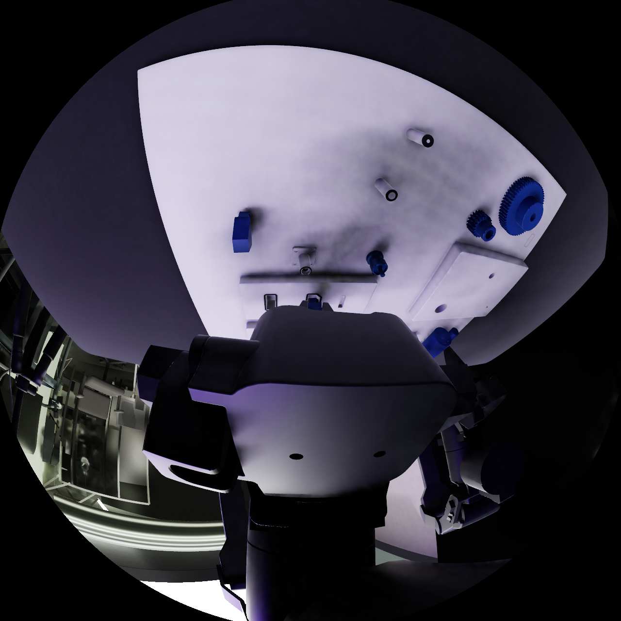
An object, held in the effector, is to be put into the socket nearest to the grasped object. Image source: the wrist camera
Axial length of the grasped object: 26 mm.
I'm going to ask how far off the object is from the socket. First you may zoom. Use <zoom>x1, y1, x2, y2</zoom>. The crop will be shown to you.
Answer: <zoom>250, 240, 350, 340</zoom>
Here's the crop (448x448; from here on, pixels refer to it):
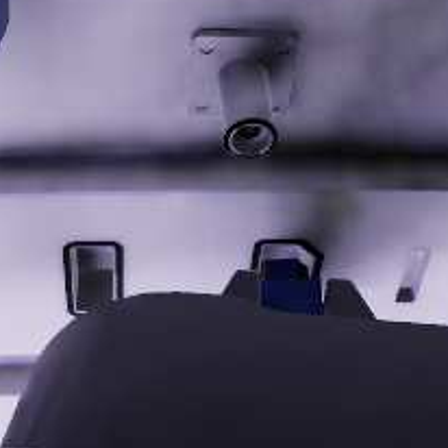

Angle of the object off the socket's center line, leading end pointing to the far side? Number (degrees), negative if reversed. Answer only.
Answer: 18

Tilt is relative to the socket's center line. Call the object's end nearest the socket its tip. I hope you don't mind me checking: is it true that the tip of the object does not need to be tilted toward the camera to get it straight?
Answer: No

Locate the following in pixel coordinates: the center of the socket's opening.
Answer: [284, 276]

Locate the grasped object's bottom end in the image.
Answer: [288, 294]

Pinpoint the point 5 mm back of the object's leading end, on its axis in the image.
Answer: [288, 309]

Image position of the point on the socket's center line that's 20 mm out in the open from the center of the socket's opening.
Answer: [297, 361]

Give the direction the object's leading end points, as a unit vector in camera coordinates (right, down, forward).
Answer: [0.00, -0.59, 0.81]

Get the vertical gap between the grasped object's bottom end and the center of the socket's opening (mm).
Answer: 5

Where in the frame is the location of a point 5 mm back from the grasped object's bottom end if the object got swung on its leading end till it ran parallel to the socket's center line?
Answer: [291, 315]

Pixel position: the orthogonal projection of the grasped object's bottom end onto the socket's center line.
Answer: [287, 295]

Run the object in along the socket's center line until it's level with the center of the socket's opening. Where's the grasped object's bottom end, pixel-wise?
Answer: [285, 275]

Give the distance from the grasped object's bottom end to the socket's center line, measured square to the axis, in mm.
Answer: 0
